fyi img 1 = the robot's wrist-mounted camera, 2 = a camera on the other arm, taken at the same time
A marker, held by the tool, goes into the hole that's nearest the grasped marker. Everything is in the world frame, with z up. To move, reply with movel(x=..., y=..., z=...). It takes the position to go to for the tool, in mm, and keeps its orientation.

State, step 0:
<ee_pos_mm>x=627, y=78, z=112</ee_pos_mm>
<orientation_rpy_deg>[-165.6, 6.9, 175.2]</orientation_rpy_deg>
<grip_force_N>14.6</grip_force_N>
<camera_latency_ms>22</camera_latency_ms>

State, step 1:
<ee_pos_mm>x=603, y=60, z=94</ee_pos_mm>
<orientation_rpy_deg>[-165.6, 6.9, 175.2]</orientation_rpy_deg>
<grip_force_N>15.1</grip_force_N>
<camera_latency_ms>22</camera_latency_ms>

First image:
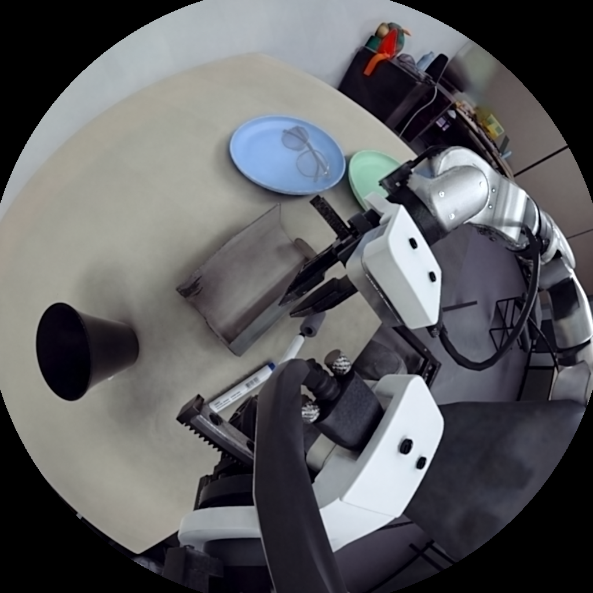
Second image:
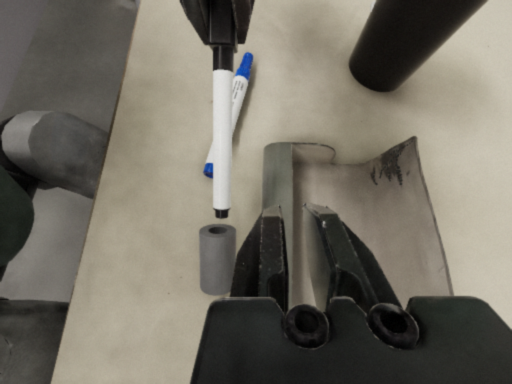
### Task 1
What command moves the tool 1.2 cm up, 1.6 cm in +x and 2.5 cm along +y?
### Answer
movel(x=619, y=85, z=106)

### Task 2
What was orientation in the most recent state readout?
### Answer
[-165.6, 6.9, 175.2]
